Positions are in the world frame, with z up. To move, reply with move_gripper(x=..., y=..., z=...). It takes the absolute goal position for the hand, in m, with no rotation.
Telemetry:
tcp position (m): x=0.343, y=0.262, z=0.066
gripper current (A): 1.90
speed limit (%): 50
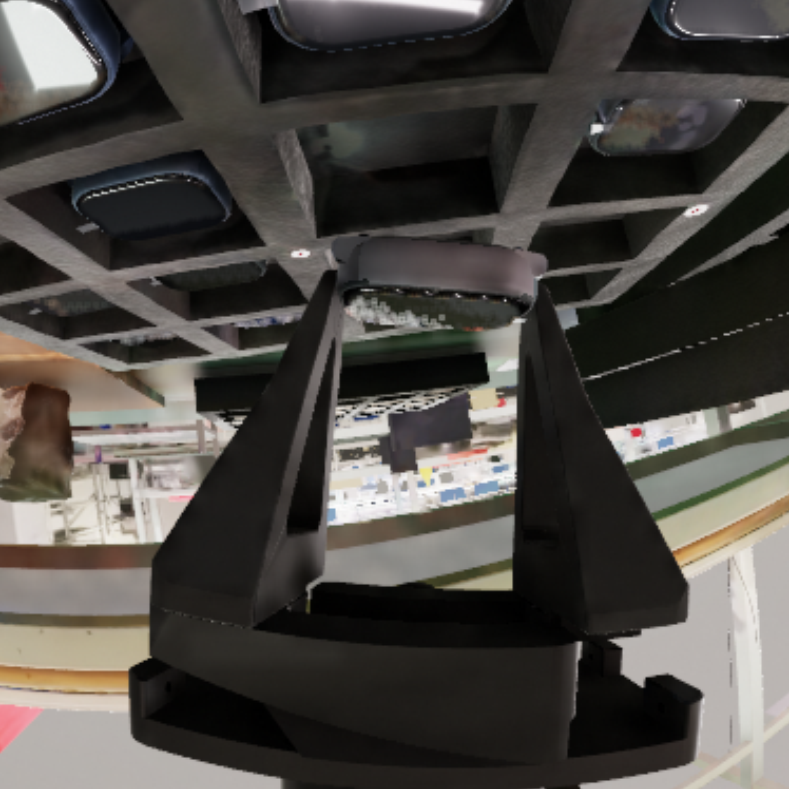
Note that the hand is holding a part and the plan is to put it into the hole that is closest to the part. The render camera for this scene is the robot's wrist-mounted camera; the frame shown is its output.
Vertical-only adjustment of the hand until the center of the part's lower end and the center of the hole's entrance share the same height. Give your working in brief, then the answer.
Now at x=0.343, y=0.262, z=0.066
Move by x=0.000, y=0.000, z=-0.022
x: 0.343 + 0.000 = 0.343
y: 0.262 + 0.000 = 0.262
z: 0.066 - 0.022 = 0.044
Final answer: move_gripper(x=0.343, y=0.262, z=0.044)
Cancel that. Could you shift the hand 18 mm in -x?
move_gripper(x=0.325, y=0.262, z=0.066)
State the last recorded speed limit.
50%
